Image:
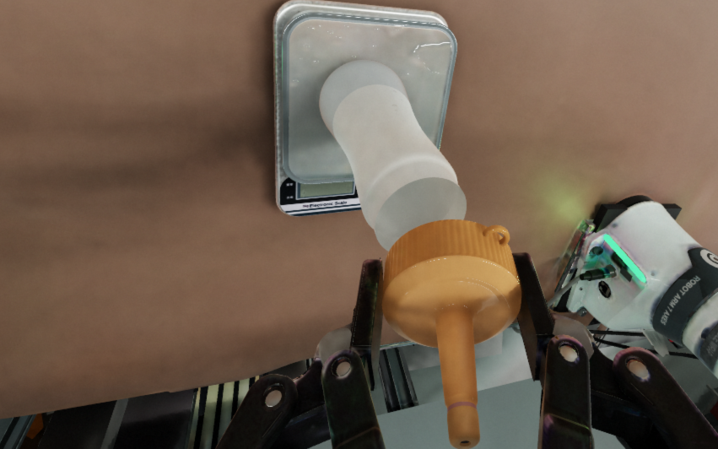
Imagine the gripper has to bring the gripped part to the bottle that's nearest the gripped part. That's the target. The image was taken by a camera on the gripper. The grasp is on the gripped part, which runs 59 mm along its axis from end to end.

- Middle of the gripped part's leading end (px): [449, 267]
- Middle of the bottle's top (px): [413, 201]
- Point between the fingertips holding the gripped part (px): [449, 268]
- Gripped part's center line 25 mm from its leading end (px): [454, 324]
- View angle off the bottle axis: 42 degrees
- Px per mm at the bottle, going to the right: 2.0

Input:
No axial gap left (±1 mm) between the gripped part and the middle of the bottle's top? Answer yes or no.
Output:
No
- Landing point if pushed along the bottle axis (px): [415, 200]

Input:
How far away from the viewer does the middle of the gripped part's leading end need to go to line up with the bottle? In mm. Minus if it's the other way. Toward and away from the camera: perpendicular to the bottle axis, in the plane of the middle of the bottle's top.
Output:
0.1

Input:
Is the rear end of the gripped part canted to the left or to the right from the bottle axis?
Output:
Left
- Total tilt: 18 degrees
